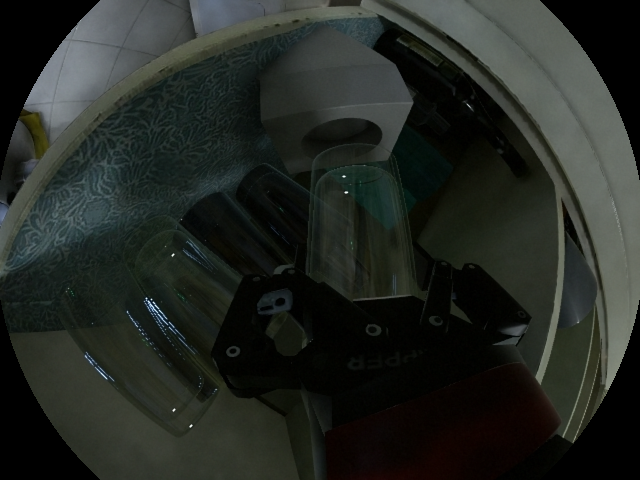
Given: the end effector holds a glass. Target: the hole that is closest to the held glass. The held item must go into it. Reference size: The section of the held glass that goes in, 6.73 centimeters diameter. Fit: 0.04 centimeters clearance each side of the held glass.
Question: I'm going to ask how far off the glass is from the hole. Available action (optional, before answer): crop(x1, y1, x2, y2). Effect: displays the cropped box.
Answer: crop(240, 20, 540, 320)
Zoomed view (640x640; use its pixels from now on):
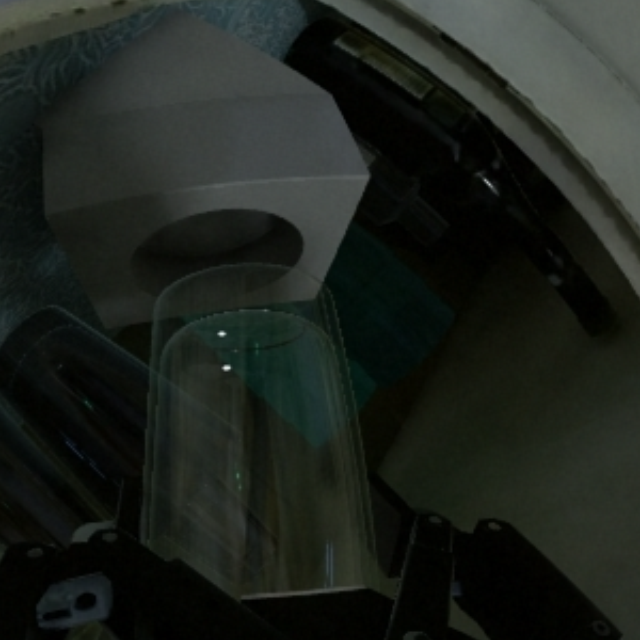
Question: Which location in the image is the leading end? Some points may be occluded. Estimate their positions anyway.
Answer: (242, 299)
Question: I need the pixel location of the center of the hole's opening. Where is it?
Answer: (217, 261)
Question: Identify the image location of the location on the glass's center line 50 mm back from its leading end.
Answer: (252, 438)
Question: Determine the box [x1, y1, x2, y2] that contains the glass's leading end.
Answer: [158, 259, 327, 328]
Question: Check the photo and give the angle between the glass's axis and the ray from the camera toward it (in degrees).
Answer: 66°
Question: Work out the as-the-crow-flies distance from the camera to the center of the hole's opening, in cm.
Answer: 18.9 cm
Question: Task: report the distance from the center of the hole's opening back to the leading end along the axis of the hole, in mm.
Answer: 20.7 mm
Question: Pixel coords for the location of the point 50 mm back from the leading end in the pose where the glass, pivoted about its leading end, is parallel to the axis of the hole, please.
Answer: (269, 435)
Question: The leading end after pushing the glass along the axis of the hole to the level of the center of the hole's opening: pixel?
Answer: (231, 251)
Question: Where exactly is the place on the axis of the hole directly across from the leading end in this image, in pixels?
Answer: (227, 309)
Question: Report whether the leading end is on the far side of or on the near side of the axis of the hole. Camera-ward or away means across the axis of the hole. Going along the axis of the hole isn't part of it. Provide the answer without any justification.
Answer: near side
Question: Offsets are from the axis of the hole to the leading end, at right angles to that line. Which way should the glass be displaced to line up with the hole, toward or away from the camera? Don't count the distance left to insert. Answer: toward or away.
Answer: away
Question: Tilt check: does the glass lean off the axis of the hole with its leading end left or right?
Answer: right
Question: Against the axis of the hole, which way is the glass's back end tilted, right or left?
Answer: left
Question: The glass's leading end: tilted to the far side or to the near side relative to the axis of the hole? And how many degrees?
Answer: near side, 2°
